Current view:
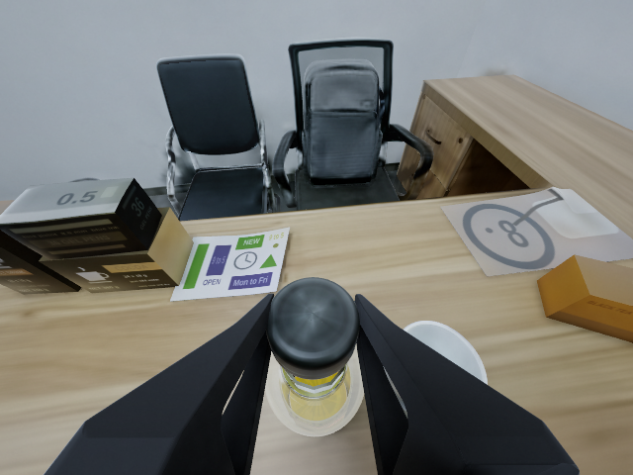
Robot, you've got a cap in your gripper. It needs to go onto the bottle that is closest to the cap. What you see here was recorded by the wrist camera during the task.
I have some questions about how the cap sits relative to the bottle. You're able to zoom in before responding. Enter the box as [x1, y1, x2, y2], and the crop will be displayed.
[200, 250, 390, 440]
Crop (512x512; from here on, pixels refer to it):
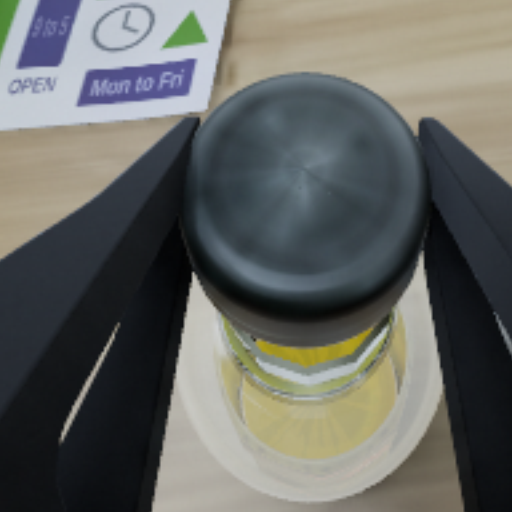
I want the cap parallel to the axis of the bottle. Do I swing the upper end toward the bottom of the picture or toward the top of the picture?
down
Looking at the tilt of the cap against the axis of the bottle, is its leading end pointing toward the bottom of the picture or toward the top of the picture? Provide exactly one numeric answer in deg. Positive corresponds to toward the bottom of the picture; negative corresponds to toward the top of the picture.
5
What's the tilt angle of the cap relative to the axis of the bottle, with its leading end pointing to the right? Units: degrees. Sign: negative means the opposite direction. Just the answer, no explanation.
-1
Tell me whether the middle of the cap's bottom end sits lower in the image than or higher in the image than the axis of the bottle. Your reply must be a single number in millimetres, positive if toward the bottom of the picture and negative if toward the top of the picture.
-3.8
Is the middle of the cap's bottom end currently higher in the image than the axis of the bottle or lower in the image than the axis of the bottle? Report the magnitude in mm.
higher, 3.8 mm
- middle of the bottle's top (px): (308, 269)
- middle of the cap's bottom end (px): (305, 217)
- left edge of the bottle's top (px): (219, 269)
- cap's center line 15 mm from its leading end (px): (304, 178)
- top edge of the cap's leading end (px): (306, 115)
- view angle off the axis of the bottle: 14 deg
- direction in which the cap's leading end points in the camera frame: [0.00, 0.71, 0.71]
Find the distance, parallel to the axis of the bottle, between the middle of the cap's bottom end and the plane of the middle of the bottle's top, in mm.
Can't tell exactly from nearly end-on: roughly 8 to 23 mm. A look from the side would help.
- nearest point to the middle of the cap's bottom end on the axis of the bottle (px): (306, 239)
